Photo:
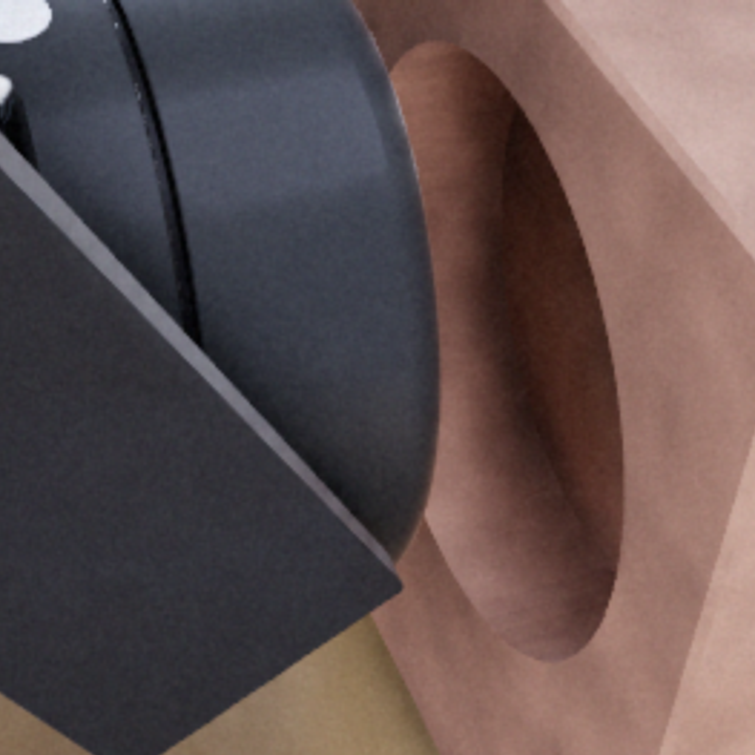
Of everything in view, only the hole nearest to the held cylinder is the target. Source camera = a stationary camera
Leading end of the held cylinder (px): (339, 271)
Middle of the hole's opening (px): (476, 360)
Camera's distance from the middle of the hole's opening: 16.0 cm
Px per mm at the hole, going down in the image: 11.1
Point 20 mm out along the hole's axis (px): (265, 406)
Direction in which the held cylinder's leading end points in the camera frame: [0.93, -0.17, 0.32]
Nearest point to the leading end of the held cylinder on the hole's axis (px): (364, 384)
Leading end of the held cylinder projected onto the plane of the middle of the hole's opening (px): (452, 249)
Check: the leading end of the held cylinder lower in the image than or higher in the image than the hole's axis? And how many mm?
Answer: Higher, 10.2 mm
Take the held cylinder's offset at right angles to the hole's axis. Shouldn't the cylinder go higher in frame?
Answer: No
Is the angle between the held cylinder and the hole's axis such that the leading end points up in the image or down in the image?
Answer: Down
